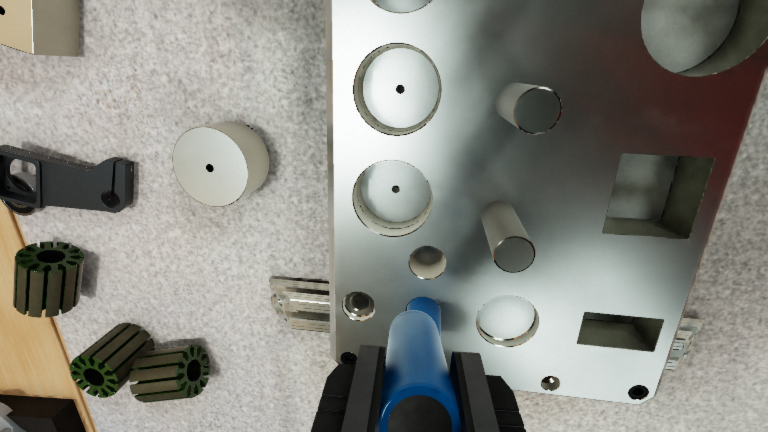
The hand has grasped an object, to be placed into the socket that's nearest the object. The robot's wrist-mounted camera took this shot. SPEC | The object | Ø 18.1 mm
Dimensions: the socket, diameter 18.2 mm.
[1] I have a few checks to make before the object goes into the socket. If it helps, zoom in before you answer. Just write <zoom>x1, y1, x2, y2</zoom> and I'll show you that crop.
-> <zoom>300, 102, 630, 432</zoom>
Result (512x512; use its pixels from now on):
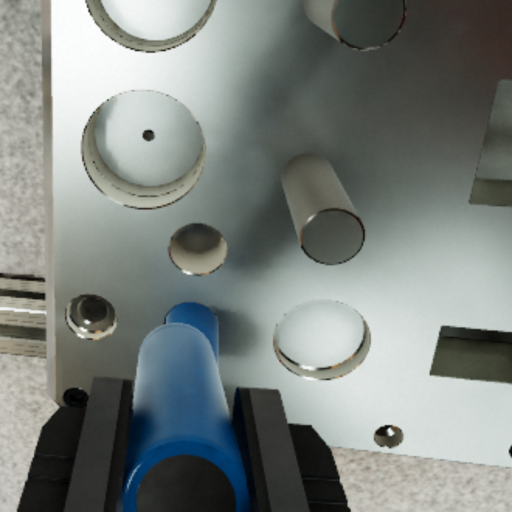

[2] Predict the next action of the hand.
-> Tilt the object's rear end 3° to the left and 19° further from the camera, pivoting on its leading end. Move the object 3.3 mm to the right. Then push it straight in.
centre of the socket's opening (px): (197, 249)
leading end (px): (176, 358)
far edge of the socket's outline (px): (195, 274)
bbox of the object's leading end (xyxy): [138, 321, 213, 396]
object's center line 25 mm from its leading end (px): (178, 398)
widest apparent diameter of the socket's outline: 56 px
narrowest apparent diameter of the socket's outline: 49 px
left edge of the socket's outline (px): (169, 246)
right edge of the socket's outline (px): (225, 252)
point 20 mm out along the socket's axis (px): (195, 279)
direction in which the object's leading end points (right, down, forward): [0.05, -0.02, 1.00]
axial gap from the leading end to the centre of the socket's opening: 59.8 mm
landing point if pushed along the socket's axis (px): (187, 248)
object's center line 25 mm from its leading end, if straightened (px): (168, 434)
